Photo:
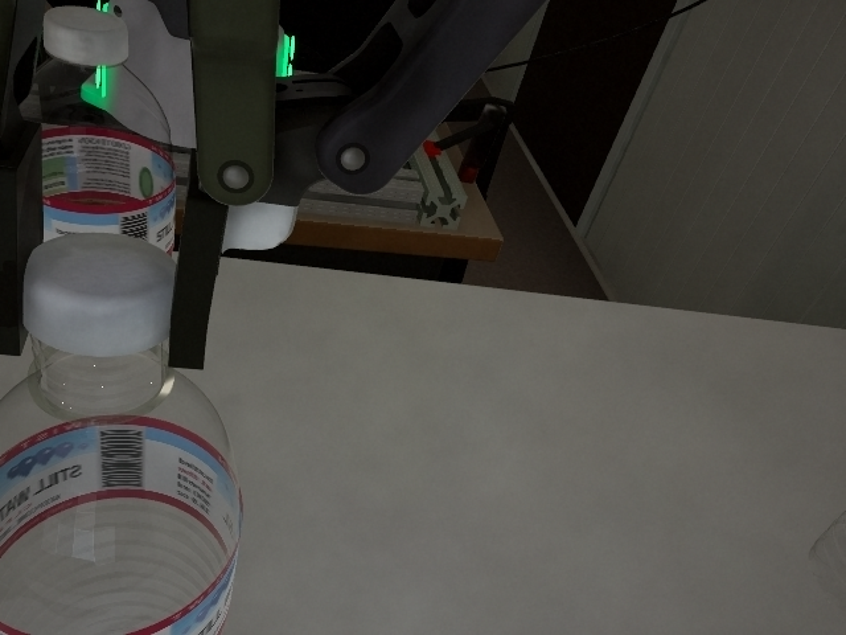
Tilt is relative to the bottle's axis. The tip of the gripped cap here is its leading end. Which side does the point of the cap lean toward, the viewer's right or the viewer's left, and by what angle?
The viewer's left, 3°
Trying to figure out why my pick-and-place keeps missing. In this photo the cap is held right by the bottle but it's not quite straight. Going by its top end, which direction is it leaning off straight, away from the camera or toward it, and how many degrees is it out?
Away from the camera, 6°
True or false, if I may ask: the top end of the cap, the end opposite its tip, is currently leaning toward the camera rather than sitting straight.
False
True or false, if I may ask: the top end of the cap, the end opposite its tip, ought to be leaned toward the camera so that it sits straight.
True
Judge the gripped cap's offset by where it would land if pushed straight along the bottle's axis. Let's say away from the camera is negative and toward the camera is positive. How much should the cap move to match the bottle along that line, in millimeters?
+2.2 mm
